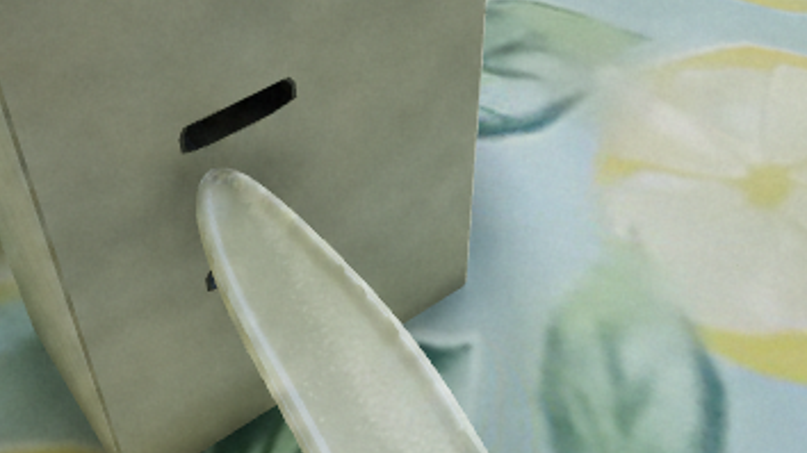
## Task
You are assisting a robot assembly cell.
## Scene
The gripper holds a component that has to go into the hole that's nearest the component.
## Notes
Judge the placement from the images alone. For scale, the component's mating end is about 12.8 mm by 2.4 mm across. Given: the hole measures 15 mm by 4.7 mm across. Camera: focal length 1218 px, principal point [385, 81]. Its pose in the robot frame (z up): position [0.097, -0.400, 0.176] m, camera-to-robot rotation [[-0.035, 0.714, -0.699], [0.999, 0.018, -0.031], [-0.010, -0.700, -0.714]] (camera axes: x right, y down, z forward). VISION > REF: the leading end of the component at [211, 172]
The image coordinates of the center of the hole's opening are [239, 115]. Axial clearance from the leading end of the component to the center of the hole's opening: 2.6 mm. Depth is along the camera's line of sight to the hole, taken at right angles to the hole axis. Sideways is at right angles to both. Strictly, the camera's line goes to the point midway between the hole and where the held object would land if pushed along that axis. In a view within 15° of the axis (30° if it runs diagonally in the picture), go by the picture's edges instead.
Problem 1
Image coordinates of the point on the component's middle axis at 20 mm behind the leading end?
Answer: [273, 271]
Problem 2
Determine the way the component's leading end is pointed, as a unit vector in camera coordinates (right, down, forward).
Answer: [-0.44, -0.48, 0.76]
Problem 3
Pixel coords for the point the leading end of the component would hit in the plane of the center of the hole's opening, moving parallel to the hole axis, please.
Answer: [200, 159]
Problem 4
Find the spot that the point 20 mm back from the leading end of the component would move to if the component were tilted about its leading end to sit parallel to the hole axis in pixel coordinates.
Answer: [300, 284]
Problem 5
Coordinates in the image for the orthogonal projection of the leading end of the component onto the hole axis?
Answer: [250, 129]
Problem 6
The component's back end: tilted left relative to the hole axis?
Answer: Yes
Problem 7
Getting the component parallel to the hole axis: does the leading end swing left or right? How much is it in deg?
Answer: 3.5° left
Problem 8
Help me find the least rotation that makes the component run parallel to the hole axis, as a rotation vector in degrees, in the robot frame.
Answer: [-7, 9, 8]
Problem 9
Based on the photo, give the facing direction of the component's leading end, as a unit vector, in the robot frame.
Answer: [-0.86, -0.48, -0.20]
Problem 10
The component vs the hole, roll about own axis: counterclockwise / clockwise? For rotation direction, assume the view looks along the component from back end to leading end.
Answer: Counterclockwise
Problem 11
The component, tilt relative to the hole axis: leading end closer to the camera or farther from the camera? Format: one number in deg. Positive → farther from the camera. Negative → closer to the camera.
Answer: 13.8
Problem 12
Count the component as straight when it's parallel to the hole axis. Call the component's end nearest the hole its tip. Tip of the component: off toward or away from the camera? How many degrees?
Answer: Away, 13.8°
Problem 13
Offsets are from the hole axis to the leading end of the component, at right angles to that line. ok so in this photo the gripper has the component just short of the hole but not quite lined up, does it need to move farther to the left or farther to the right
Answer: farther to the right
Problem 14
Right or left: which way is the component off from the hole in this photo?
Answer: It's off to the left.
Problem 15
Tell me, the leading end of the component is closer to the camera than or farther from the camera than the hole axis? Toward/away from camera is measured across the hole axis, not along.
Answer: Farther
